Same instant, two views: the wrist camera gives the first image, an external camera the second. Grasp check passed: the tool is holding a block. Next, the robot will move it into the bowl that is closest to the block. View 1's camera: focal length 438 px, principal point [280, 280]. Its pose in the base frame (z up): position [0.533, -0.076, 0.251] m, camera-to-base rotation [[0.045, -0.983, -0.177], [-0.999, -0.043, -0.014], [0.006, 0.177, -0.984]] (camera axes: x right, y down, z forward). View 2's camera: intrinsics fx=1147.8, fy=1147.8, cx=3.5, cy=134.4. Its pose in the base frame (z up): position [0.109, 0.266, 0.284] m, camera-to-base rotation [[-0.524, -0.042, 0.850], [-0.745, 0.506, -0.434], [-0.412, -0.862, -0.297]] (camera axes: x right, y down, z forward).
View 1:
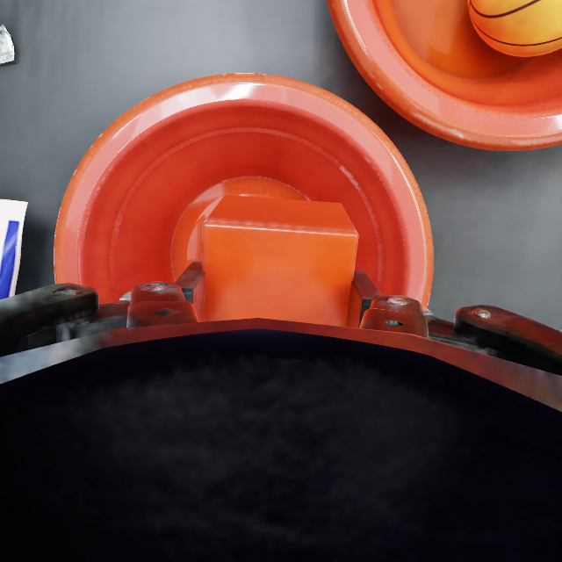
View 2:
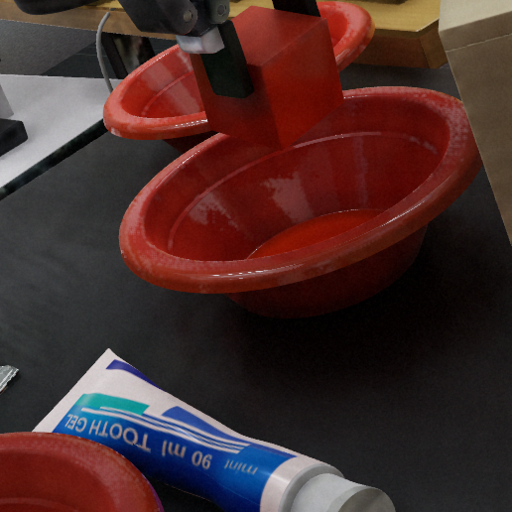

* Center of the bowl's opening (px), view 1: [245, 274]
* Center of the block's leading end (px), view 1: [279, 255]
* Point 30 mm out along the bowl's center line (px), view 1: [239, 286]
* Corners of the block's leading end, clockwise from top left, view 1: [223, 194], [342, 202], [329, 311], [221, 304]
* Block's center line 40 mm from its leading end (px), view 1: [276, 294]
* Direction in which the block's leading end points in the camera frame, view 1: [0.02, -0.36, 0.93]
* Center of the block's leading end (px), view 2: [276, 116]
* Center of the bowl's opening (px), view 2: [290, 173]
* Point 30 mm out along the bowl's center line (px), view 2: [268, 118]
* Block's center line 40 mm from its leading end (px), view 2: [258, 44]
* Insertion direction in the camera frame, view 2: [0.41, 0.86, 0.30]
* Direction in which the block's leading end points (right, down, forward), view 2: [0.32, 0.83, 0.46]
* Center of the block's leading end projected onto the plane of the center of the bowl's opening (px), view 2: [291, 155]
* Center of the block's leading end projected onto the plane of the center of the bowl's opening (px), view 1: [278, 250]
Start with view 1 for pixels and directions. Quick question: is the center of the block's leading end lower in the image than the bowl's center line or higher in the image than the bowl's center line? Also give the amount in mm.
Higher, 11 mm
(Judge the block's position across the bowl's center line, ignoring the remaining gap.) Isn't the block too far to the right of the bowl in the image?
Yes
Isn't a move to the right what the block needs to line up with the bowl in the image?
No
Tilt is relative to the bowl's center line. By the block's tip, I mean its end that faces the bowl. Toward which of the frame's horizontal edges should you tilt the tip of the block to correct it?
Toward the bottom edge
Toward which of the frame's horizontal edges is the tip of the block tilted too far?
Toward the top edge
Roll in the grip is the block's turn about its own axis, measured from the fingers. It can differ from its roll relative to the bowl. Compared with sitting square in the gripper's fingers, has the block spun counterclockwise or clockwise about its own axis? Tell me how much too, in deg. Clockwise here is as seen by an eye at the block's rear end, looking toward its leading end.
Clockwise, 1°
